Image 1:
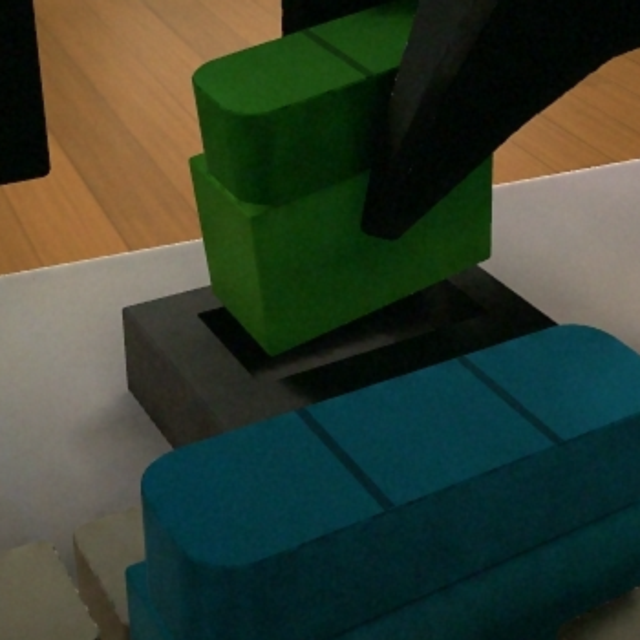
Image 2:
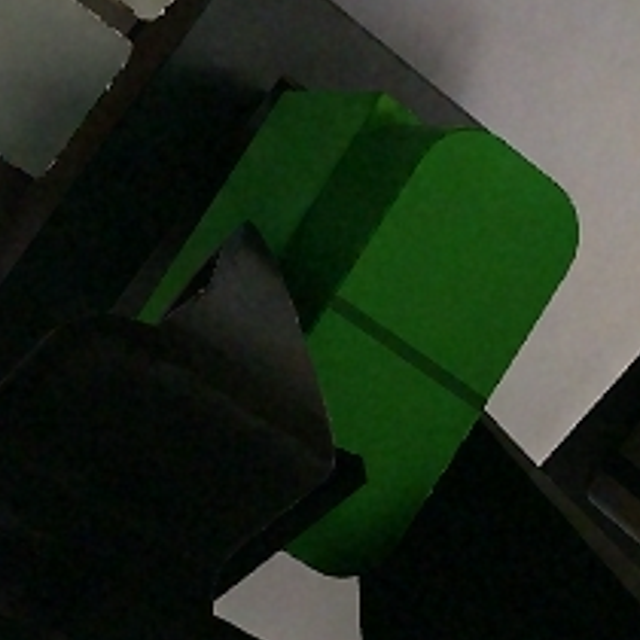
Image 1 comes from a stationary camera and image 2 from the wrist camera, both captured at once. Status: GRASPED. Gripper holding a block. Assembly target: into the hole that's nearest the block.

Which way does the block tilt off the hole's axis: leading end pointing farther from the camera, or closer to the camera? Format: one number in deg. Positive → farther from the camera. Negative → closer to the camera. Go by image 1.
+7
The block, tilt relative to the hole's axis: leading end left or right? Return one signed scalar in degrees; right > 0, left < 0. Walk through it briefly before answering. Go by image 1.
Leading end at (353, 275)
50 mm back along its center line: (338, 86)
If it were straight, that would be at (365, 75)
The difference has a component of 25.7 px left
At about 4.68 px/mm, that's 25.7 / 4.68 = 5.5 mm
Its rear end leans asin(5.5 / 50) = 6° that way, so its leading end points right
Final answer: +6
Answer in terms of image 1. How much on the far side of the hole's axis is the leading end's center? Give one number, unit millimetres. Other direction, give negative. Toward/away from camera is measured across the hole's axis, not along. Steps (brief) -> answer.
Image 1: leading end at (353, 275), hole at (345, 313)
Image 2: leading end at (253, 290), hole at (244, 276)
Let g be the gap along the axis, d the offset away from image 1's camera, and s the offset to the right in image 1
s ≈ 1.4 mm
In image 1 it looks 9.3 mm out along the axis: 0.85 g + 0.53 d = 9.3
In image 2 it looks 2.7 mm out along the axis: 0.4 g + 0.84 d - 0.36 s = 2.7
Solving: g = 12.2 mm, d = -2.0 mm
Final answer: -2.0
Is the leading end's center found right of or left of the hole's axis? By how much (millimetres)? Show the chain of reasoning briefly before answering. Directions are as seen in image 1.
Leading end at (353, 275), hole at (345, 313)
Gap along the axis ≈ 12.3 mm
Pushed straight in, it lands at (350, 318)
Its miss has a component of 5.5 px right
Scale that way ≈ 4.05 px/mm
Offset = 5.5 / 4.05 = 1.4 mm
Final answer: Right, 1.4 mm
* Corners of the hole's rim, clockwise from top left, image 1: (195, 313), (415, 254), (490, 312), (260, 384)
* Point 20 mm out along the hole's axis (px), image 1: (349, 242)
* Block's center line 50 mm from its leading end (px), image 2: (382, 343)
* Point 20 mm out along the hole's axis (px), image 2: (278, 311)
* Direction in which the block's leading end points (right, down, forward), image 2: [-0.34, -0.13, 0.93]
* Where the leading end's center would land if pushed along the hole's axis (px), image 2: (234, 269)
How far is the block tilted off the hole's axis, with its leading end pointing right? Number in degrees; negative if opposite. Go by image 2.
-4
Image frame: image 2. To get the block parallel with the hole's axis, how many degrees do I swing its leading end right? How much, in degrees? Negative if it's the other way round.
+4
